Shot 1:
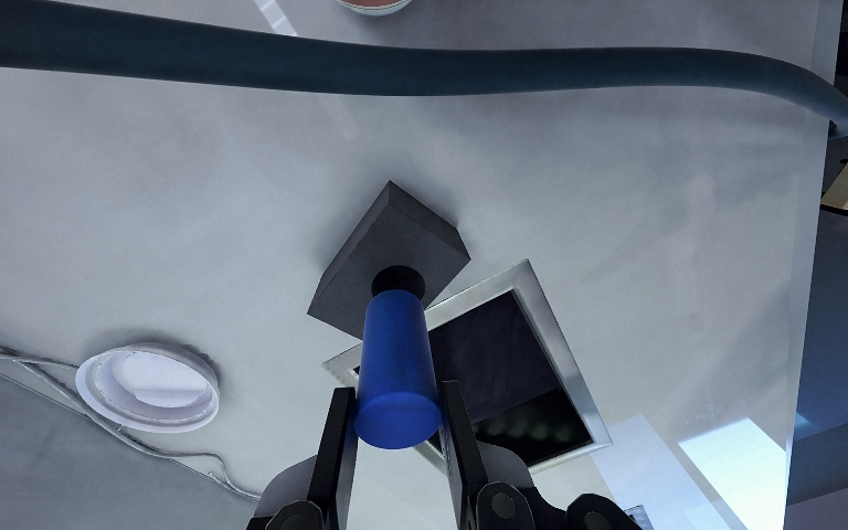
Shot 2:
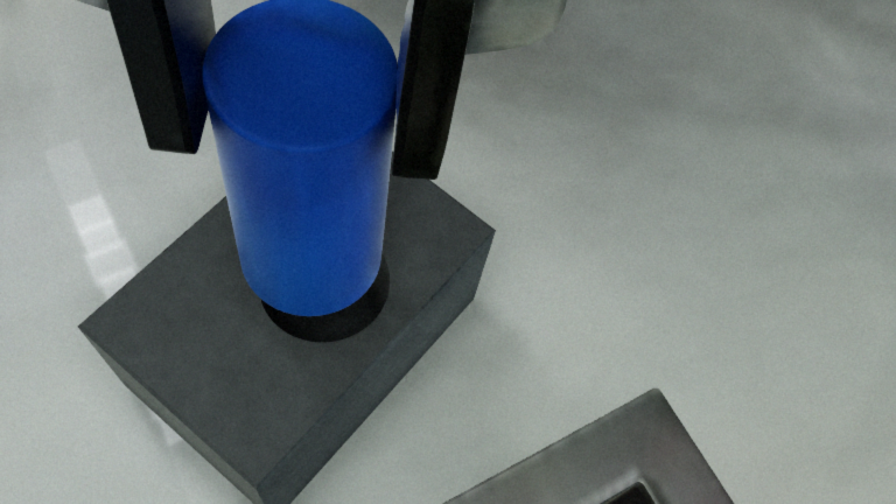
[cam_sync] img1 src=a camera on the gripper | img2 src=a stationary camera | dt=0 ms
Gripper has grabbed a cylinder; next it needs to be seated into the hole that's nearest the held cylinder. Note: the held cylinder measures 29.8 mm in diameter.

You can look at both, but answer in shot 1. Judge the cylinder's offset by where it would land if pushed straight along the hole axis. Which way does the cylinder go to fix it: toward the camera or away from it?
Toward the camera, 2.4 mm.

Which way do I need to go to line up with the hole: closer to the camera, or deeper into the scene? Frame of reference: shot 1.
Closer to the camera.

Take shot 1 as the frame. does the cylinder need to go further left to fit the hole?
no

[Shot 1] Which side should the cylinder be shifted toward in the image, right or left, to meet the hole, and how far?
Right, 1.9 mm

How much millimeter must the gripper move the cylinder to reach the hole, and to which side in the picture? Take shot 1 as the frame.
1.9 mm to the right

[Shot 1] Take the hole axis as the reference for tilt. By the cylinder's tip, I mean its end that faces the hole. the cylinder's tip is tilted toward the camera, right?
no

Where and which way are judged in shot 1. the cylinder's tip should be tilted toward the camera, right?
yes
